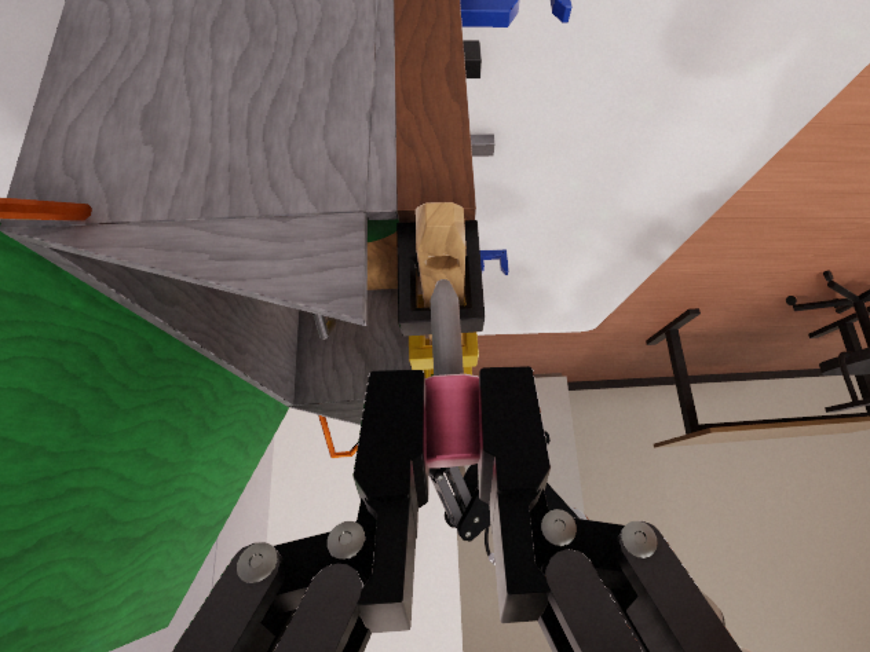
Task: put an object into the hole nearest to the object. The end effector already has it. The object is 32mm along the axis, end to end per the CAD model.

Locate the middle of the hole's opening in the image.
(441, 263)

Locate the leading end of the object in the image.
(443, 280)

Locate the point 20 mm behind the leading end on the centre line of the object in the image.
(449, 389)

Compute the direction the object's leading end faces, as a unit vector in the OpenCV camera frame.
[-0.09, -0.92, 0.38]

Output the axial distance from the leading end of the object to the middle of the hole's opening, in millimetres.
5

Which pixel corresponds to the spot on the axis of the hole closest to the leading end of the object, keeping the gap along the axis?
(443, 289)

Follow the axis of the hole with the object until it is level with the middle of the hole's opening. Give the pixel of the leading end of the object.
(441, 254)

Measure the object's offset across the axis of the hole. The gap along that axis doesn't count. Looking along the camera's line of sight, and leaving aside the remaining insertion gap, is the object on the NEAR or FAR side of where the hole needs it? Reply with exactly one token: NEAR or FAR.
NEAR

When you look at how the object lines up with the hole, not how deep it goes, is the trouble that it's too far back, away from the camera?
No

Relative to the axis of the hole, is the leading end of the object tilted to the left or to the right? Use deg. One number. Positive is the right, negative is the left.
-0.5

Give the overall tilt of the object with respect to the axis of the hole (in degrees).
1.2
